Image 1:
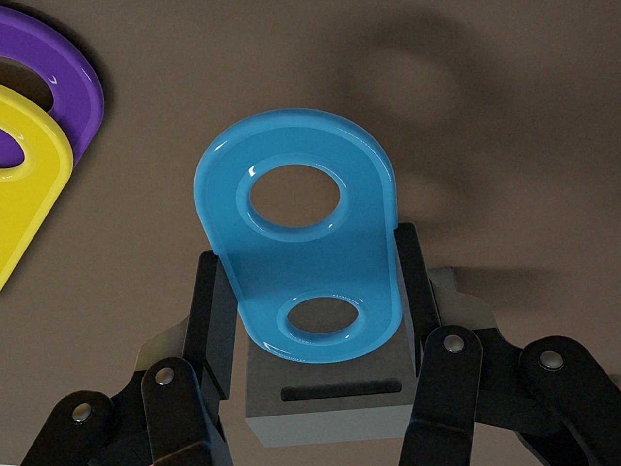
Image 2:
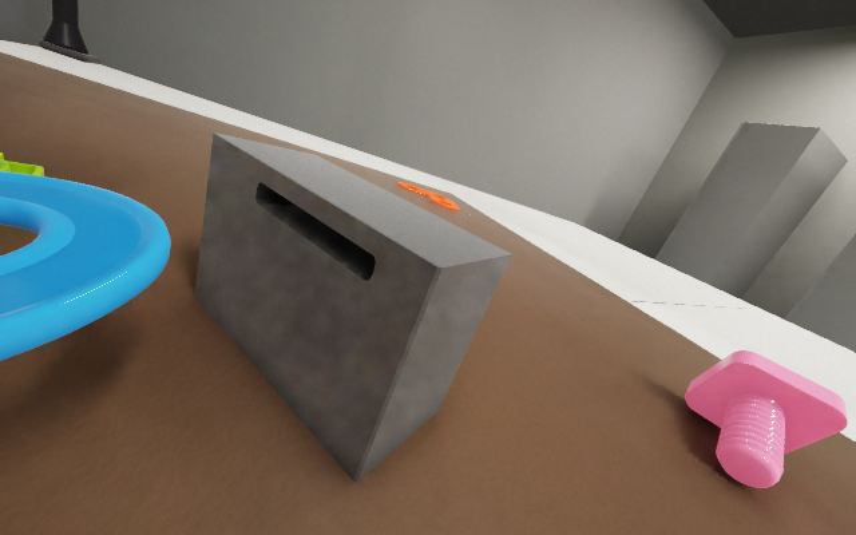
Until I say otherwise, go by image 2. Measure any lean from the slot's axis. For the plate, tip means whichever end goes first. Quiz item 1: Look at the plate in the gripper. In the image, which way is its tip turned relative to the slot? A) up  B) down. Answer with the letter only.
A

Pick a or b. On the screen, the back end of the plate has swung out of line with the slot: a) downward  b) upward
a

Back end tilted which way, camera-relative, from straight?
Away from the camera.

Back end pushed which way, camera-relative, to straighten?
Toward the camera.
